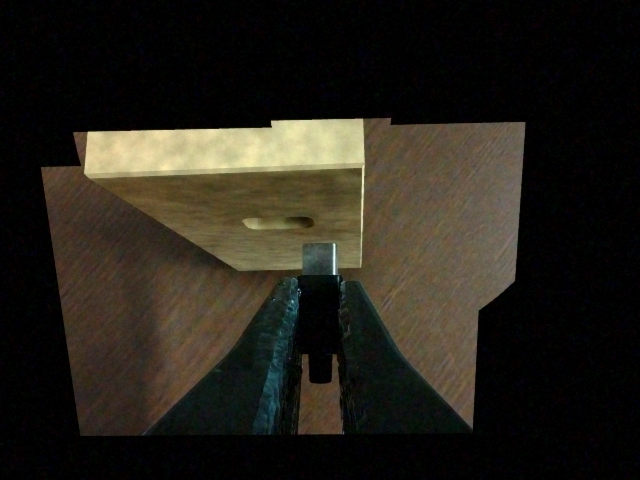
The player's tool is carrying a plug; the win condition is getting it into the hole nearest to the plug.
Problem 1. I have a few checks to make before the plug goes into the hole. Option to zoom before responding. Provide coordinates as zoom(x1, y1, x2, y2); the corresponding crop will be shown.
zoom(180, 190, 450, 460)
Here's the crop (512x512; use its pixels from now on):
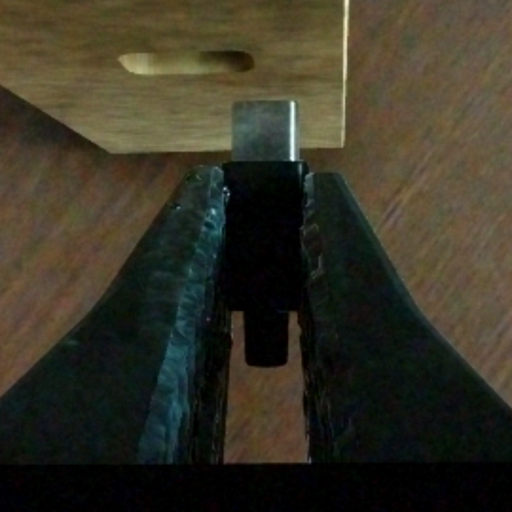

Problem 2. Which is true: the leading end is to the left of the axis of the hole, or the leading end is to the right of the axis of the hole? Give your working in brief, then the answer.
Leading end at (265, 101), hole at (188, 63)
Gap along the axis ≈ 4.3 mm
Pushed straight in, it lands at (264, 67)
Its miss has a component of 76.4 px to the right
Scale that way ≈ 8.17 px/mm
Offset = 76.4 / 8.17 = 9.4 mm
Answer: Right

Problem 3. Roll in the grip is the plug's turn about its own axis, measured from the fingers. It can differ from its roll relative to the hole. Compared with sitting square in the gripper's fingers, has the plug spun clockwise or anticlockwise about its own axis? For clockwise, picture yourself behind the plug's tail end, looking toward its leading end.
Anticlockwise

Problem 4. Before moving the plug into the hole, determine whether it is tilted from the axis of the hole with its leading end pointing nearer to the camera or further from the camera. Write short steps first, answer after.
If it were straight, the plug would be seen about 79° from end-on
It's seen about 83° from end-on
Its tail end leans 83 - 79 = 4° further from the camera, so its leading end points nearer to the camera
Answer: Nearer

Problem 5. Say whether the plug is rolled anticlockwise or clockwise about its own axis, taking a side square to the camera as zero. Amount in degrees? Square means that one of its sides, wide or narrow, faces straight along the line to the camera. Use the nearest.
8 deg anticlockwise

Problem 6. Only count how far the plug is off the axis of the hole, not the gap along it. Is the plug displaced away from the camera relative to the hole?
Yes
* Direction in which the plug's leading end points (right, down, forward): [-0.01, -0.99, 0.13]
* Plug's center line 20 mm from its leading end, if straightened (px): (267, 266)
